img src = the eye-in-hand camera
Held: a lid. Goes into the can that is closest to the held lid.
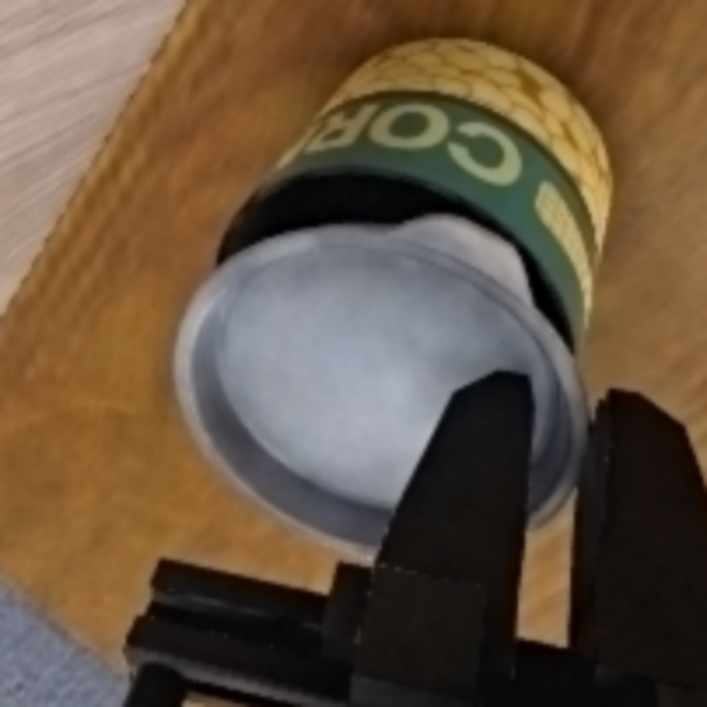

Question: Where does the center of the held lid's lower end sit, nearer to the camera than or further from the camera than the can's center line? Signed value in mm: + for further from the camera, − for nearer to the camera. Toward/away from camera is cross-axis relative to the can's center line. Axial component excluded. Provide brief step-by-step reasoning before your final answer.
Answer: Leading end at [383, 374], can at [385, 331]
Gap along the axis ≈ 6.3 mm
Pushed straight in, it lands at [395, 348]
Its miss has a component of 10.1 px further from the camera
Scale that way ≈ 4.3 px/mm
Offset = 10.1 / 4.3 = 2.3 mm
Answer: 2.3
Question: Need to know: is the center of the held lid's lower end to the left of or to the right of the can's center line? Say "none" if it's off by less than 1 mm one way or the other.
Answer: right
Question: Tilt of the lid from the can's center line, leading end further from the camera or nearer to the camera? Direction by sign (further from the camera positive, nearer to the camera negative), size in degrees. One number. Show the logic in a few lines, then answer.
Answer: Leading end at [383, 374]
10 mm back along its center line: [370, 419]
If it were straight, that would be at [363, 418]
The difference has a component of 2.4 px nearer to the camera
At about 4.44 px/mm, that's 2.4 / 4.44 = 0.5 mm
Its tail end leans asin(0.5 / 10) = 3° that way, so its leading end points further from the camera
Answer: 3
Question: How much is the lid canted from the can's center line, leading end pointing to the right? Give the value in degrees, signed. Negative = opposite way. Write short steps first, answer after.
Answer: Leading end at [383, 374]
10 mm back along its center line: [370, 419]
If it were straight, that would be at [363, 418]
The difference has a component of 6.0 px to the right
At about 6.5 px/mm, that's 6.0 / 6.5 = 0.9 mm
Its tail end leans asin(0.9 / 10) = 5° that way, so its leading end points to the left
Answer: -5
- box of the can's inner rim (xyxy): [222, 173, 568, 470]
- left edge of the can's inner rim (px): [225, 250]
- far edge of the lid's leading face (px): [331, 487]
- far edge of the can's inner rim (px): [334, 443]
